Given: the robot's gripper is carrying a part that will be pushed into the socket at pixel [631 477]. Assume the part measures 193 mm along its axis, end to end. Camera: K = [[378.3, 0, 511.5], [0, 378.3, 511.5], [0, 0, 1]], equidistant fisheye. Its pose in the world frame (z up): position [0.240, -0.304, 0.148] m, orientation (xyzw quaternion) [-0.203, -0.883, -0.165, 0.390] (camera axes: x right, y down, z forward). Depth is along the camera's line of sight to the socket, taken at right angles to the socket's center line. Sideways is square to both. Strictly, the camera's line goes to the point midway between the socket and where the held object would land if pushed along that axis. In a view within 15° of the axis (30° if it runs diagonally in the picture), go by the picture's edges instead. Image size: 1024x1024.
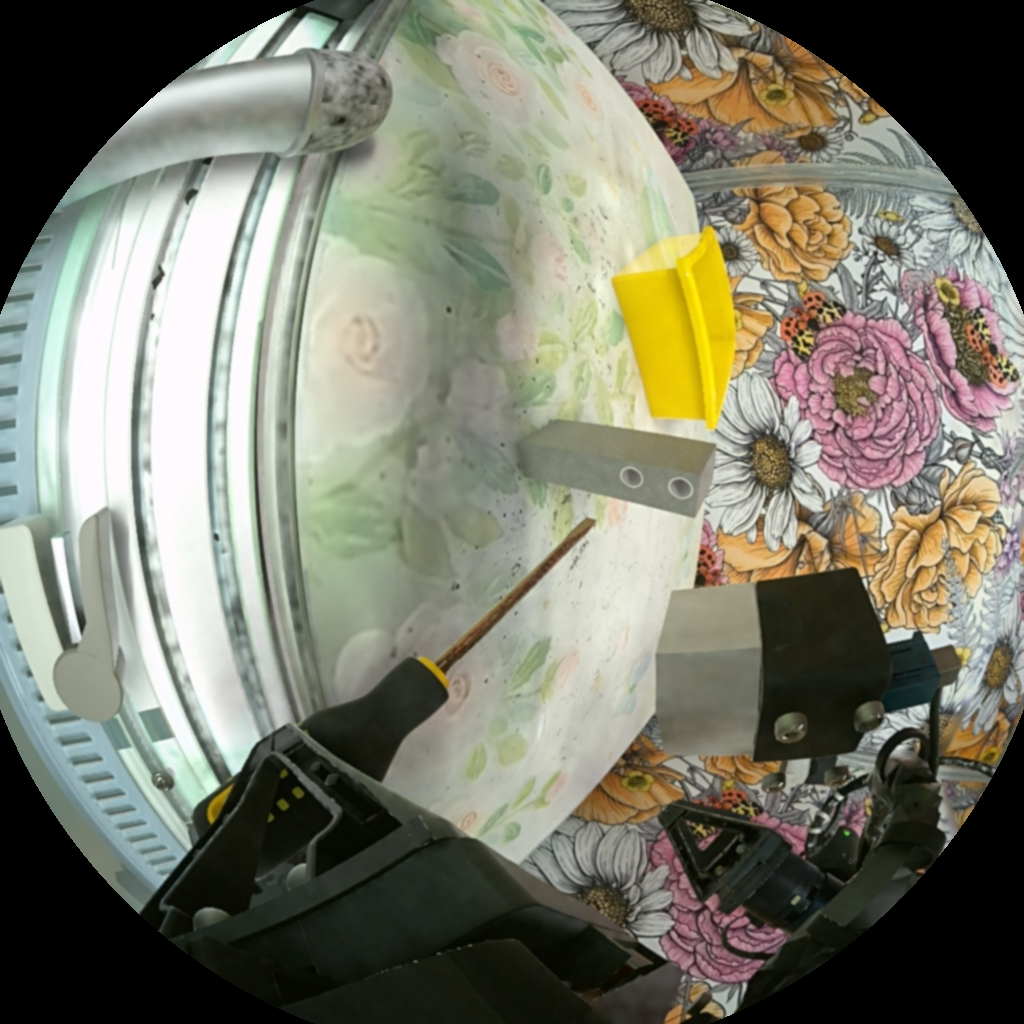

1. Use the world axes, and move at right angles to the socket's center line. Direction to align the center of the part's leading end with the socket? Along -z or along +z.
+z
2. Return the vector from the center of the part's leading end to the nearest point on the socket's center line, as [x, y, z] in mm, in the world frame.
[0.0, -6.6, 6.8]
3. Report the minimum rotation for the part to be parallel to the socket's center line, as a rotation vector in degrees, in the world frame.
[0, -1, 0]
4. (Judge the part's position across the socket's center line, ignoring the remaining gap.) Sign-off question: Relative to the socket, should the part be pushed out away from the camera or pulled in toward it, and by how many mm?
In toward the camera, 9.4 mm
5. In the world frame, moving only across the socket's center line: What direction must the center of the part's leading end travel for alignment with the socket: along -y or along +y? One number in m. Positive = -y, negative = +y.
0.0066
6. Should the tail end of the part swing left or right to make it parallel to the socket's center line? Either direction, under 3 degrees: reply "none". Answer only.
none
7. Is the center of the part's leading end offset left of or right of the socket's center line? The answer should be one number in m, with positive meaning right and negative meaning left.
-0.0005
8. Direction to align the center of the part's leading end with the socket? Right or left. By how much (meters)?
right, 0.0005 m
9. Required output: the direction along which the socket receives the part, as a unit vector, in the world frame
[-1.00, 0.00, 0.00]
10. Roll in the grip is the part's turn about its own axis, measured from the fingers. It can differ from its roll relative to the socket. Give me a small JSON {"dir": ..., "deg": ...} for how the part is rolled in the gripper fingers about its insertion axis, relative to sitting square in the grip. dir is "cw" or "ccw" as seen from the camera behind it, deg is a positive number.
{"dir": "cw", "deg": 18}
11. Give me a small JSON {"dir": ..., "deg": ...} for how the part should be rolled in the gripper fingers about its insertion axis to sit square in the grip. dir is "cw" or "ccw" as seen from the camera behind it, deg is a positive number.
{"dir": "ccw", "deg": 18}
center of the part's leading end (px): (591, 519)
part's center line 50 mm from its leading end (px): (526, 585)
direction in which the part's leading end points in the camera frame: [0.62, -0.48, 0.62]
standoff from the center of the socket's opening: 0.0328 m
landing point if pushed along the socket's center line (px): (620, 487)
